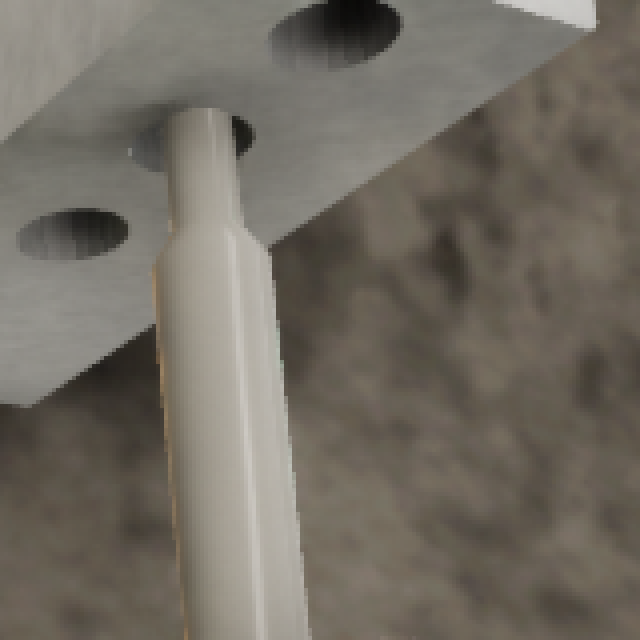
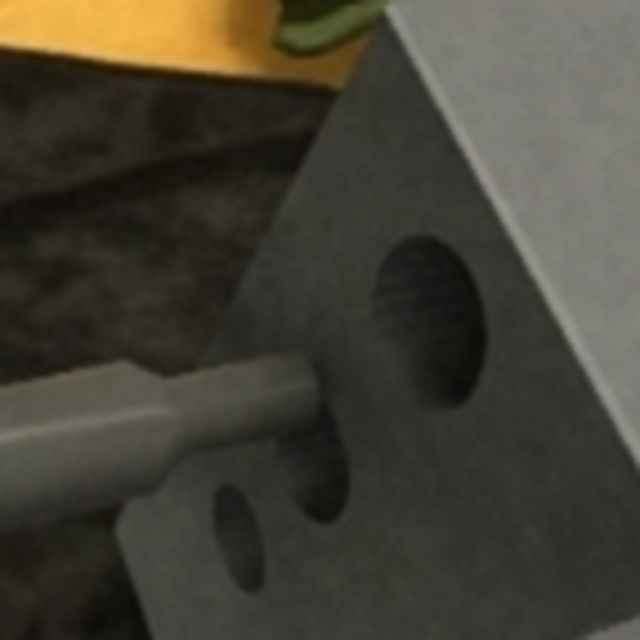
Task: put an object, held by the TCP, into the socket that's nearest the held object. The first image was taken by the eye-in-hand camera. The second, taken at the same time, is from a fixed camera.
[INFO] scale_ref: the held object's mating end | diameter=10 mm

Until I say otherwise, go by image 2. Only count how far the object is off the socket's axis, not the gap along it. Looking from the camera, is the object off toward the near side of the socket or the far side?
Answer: Near side
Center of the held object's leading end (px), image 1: (196, 124)
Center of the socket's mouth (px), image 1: (191, 144)
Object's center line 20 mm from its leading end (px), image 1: (217, 340)
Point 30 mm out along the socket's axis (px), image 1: (225, 459)
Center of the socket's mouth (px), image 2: (309, 456)
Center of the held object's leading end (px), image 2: (299, 390)
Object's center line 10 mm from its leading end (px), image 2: (175, 419)
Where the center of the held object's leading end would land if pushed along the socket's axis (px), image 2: (317, 386)
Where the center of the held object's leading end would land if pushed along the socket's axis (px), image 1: (195, 109)
